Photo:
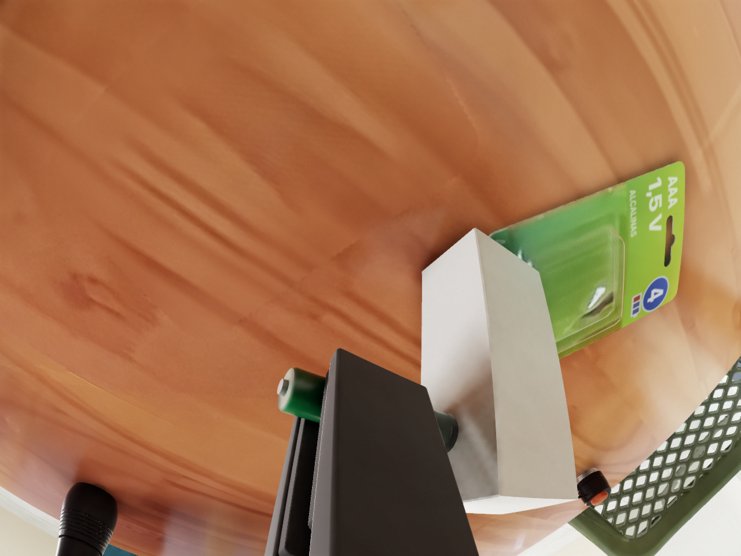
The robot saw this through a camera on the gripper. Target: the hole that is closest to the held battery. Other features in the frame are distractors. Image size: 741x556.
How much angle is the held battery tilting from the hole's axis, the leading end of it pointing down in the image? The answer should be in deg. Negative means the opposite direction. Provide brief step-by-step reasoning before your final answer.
Leading end at (440, 432)
30 mm back along its center line: (339, 405)
If it were straight, that would be at (341, 403)
The difference has a component of 2.5 px down in the image
At about 4.32 px/mm, that's 2.5 / 4.32 = 0.6 mm
Its rear end leans asin(0.6 / 30) = 1° that way, so its leading end points up in the image
Answer: -1
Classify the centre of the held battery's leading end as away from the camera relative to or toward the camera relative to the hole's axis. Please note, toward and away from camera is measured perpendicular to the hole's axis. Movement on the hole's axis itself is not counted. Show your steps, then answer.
Leading end at (440, 432), hole at (443, 434)
Gap along the axis ≈ 0.6 mm
Pushed straight in, it lands at (441, 432)
Its miss has a component of 2.0 px away from the camera
Scale that way ≈ 2.41 px/mm
Offset = 2.0 / 2.41 = 0.8 mm
Answer: Away
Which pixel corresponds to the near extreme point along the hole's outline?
(457, 438)
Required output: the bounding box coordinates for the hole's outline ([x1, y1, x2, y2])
[428, 413, 458, 455]
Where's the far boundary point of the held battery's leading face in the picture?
(428, 429)
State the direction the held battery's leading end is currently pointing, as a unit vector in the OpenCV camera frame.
[0.85, 0.39, 0.35]
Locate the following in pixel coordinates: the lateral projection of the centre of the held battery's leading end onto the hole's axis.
(441, 434)
